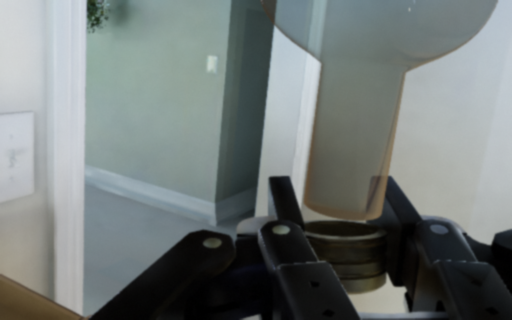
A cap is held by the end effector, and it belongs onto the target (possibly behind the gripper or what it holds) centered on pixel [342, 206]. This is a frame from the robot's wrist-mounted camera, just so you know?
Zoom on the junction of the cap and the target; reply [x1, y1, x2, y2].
[260, 140, 400, 280]
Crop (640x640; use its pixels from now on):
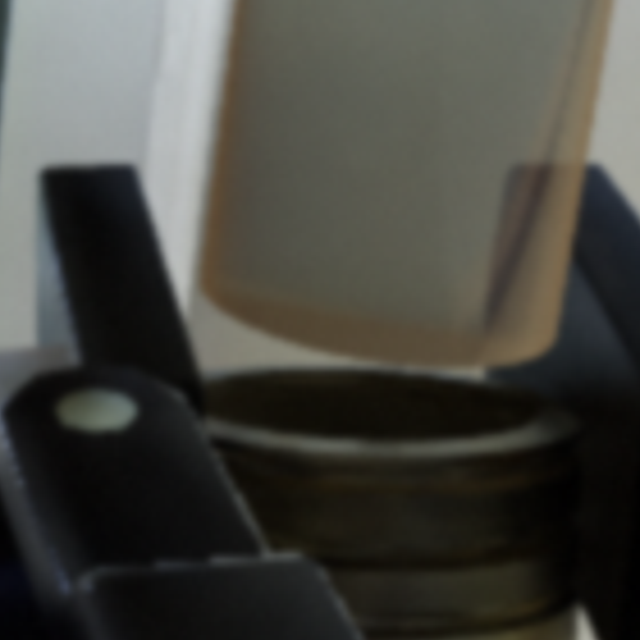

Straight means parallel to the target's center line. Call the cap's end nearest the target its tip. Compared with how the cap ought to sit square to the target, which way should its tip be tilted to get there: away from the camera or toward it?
Toward it

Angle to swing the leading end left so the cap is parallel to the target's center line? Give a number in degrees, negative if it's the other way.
-7

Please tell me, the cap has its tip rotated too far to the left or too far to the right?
Too far to the left.

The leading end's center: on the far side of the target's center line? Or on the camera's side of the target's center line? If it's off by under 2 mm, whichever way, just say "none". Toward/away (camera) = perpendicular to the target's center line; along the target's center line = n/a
none
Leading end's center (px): (358, 402)
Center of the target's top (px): (375, 302)
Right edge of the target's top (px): (558, 332)
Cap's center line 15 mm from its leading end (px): (354, 610)
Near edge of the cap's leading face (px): (346, 450)
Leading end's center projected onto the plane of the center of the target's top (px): (373, 305)
